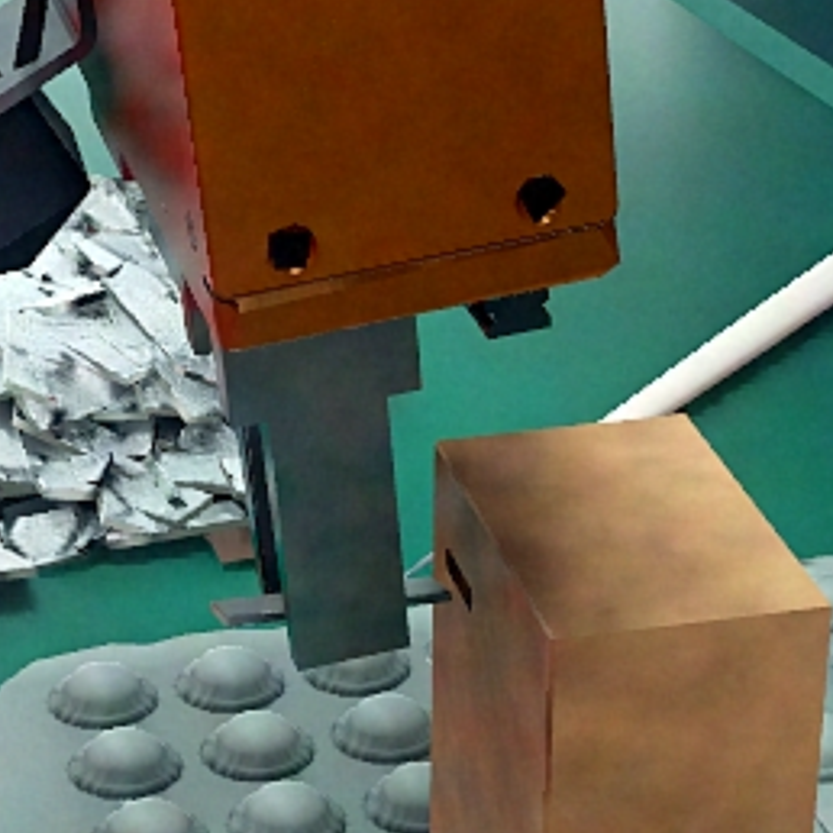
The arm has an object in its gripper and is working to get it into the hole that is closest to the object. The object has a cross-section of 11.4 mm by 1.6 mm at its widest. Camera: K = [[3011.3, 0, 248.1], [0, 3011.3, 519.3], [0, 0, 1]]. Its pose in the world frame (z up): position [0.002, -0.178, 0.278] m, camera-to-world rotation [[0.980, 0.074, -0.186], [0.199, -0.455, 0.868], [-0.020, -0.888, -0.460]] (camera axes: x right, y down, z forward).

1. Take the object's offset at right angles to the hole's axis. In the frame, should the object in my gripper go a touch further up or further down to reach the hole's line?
up
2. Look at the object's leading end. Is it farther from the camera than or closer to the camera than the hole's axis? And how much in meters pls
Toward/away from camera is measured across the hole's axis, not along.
farther, 0.0002 m
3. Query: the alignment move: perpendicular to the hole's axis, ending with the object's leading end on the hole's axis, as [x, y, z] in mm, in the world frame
[-0.1, 0.3, 1.0]
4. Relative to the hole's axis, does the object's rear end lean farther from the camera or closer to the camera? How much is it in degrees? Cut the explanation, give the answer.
closer, 1 deg
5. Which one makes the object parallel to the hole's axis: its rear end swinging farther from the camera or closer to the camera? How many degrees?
farther, 1 deg
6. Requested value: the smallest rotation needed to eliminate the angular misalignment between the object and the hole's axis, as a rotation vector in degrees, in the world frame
[0, -1, -1]
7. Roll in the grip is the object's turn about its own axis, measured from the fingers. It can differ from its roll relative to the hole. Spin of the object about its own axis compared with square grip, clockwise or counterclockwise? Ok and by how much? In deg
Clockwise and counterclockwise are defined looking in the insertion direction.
counterclockwise, 17 deg
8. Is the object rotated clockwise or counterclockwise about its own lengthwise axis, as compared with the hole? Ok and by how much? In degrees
counterclockwise, 17 deg
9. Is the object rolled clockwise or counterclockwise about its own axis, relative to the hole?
counterclockwise
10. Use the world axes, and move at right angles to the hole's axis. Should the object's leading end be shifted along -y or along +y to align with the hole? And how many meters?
+y, 0.0003 m
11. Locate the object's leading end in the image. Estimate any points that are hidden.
(441, 588)
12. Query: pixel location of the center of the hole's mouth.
(459, 579)
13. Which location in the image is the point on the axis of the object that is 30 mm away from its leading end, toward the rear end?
(232, 612)
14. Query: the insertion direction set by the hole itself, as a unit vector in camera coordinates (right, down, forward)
[0.98, -0.11, 0.17]
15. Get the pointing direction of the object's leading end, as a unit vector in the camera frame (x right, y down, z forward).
[0.98, -0.11, 0.18]
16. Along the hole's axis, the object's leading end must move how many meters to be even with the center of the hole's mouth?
0.0026 m
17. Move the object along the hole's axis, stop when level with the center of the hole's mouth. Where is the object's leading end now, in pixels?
(459, 586)
